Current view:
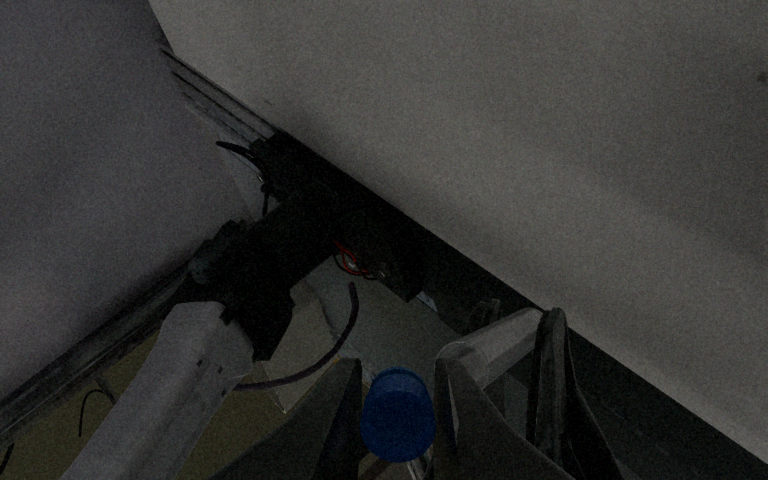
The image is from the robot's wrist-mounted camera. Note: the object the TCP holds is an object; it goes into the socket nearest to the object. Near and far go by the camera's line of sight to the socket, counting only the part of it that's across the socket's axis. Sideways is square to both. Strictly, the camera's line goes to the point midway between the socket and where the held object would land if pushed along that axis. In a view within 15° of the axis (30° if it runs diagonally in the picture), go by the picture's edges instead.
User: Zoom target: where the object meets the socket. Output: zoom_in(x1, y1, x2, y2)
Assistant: zoom_in(270, 220, 530, 480)
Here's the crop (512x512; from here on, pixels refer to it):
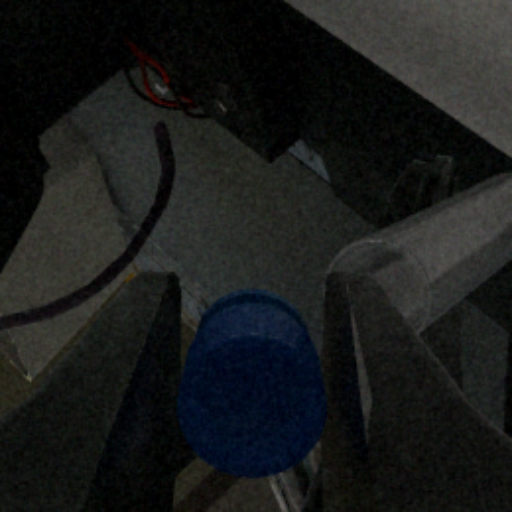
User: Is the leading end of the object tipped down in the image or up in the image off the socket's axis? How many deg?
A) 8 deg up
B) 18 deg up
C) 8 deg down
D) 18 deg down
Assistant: B
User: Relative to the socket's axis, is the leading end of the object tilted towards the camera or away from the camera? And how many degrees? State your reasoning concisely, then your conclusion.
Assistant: Leading end at (252, 337)
10 mm back along its center line: (252, 377)
If it were straight, that would be at (212, 360)
The difference has a component of 22.4 px towards the camera
At about 9.99 px/mm, that's 22.4 / 9.99 = 2.2 mm
Its back end leans asin(2.2 / 10) = 13° that way, so its leading end points away from the camera
Answer: away, 13 deg
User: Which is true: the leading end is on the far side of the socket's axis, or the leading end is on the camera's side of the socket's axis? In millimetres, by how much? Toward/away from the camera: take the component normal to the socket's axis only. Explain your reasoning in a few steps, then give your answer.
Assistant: Leading end at (252, 337), socket at (376, 294)
Gap along the axis ≈ 19.5 mm
Pushed straight in, it lands at (317, 300)
Its miss has a component of 54.4 px away from the camera
Scale that way ≈ 8.62 px/mm
Offset = 54.4 / 8.62 = 6.3 mm
Answer: far side, 6.3 mm
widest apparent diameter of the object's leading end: 113 px
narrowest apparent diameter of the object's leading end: 107 px
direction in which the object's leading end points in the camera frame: [0.02, -0.16, 0.99]
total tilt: 23 deg
